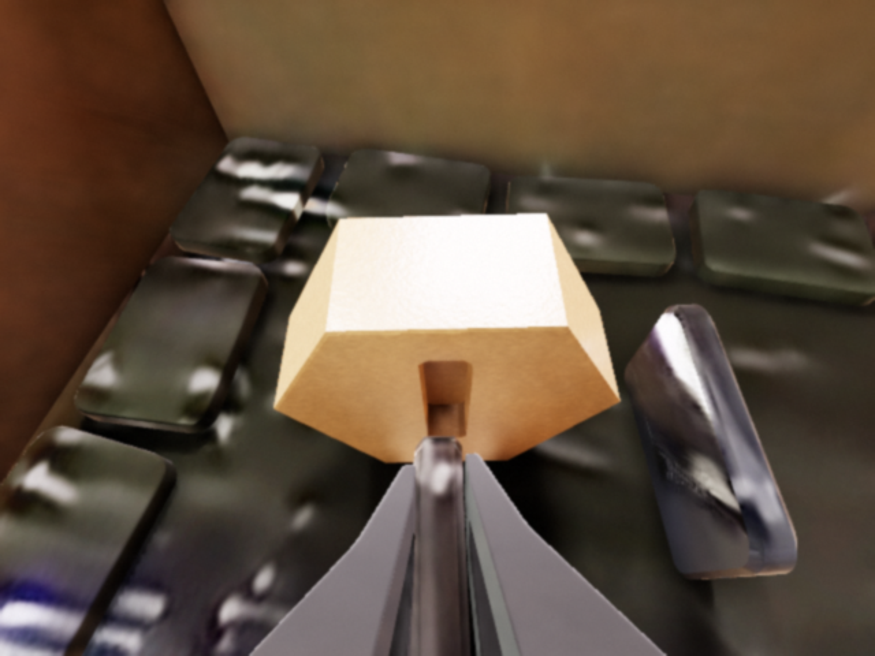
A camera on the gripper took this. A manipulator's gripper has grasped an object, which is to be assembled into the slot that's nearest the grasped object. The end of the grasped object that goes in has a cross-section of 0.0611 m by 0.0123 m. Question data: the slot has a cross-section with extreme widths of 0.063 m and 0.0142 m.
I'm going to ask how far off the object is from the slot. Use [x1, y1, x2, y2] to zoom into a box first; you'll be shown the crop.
[220, 146, 730, 656]
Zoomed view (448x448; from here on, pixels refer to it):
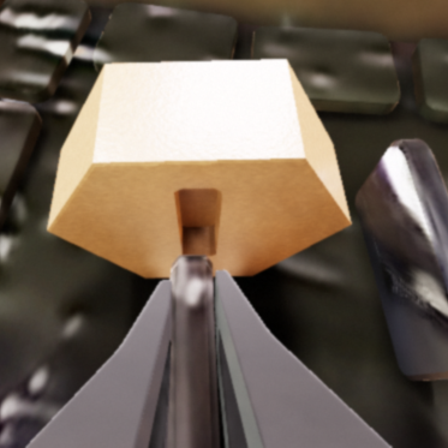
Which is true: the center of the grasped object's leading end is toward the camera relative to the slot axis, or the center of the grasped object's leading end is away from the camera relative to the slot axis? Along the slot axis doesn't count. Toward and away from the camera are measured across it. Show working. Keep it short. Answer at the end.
Leading end at (193, 266), slot at (198, 229)
Gap along the axis ≈ 12.4 mm
Pushed straight in, it lands at (192, 232)
Its miss has a component of 2.9 px away from the camera
Scale that way ≈ 1.02 px/mm
Offset = 2.9 / 1.02 = 2.8 mm
=> away
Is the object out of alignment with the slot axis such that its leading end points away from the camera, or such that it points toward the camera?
toward
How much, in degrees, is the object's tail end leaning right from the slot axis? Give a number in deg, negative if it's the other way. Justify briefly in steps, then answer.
Leading end at (193, 266)
30 mm back along its center line: (195, 366)
If it were straight, that would be at (195, 366)
The difference has a component of 0.0 px left
At about 3.29 px/mm, that's 0.0 / 3.29 = 0.0 mm
Its tail end leans asin(0.0 / 30) = 0° that way
=> 0
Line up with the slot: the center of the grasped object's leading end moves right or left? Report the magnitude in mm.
2.2 mm right
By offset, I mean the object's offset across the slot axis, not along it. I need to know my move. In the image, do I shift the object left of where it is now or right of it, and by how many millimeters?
Right of it, 2.2 mm
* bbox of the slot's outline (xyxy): [173, 187, 224, 256]
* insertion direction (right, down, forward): [-0.02, -0.86, 0.51]
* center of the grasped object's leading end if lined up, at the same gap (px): (199, 264)
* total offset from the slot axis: 3.5 mm
